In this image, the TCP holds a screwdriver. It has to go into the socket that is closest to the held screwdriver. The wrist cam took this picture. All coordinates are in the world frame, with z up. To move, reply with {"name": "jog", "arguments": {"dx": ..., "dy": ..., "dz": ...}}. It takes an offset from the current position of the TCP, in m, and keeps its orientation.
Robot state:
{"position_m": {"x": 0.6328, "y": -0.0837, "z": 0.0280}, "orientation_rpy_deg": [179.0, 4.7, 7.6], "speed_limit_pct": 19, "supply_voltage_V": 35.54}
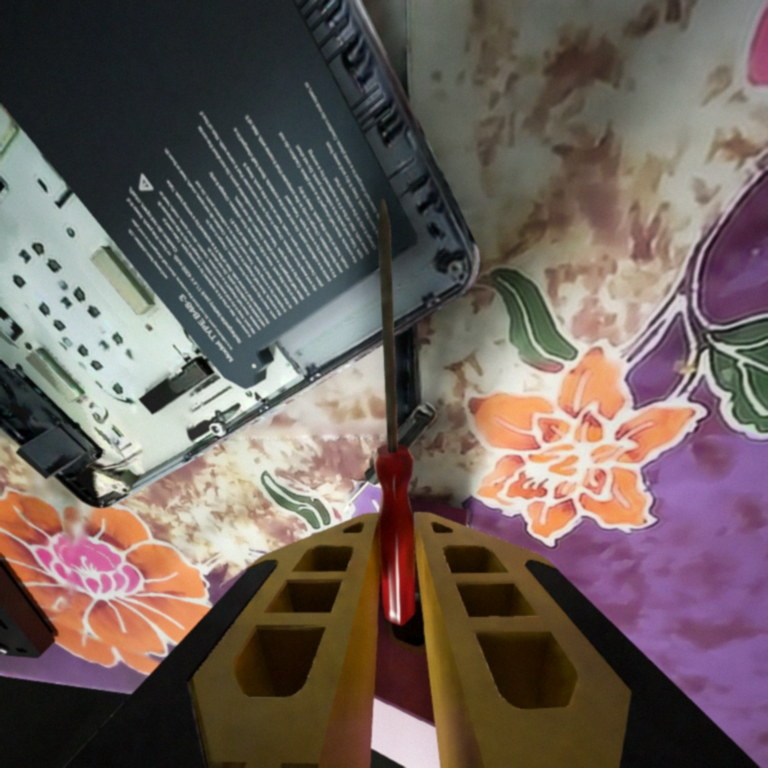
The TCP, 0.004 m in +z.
{"name": "jog", "arguments": {"dx": 0.0000, "dy": 0.0000, "dz": 0.0040}}
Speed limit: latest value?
19%
